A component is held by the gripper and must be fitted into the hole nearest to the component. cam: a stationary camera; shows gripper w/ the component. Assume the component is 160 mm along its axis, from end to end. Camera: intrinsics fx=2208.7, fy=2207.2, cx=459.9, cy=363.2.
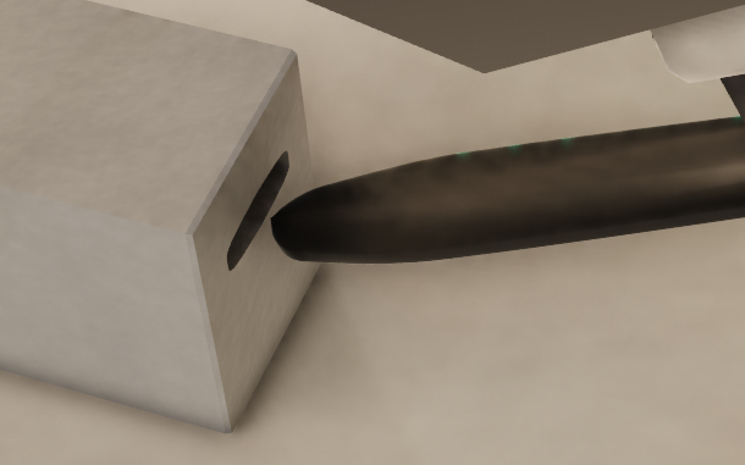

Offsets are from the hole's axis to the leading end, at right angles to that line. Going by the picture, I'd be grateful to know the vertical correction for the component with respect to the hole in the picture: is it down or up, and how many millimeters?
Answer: Up, 1.3 mm
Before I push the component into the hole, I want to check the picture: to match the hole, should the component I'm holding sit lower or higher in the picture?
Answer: higher
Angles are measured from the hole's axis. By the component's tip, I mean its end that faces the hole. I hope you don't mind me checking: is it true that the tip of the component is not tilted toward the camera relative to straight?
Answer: Yes
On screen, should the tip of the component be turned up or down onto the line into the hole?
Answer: up
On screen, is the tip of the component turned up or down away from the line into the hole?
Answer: down
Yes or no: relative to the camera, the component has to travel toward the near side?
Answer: Yes
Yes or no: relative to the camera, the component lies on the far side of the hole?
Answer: Yes
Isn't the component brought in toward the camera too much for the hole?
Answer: No
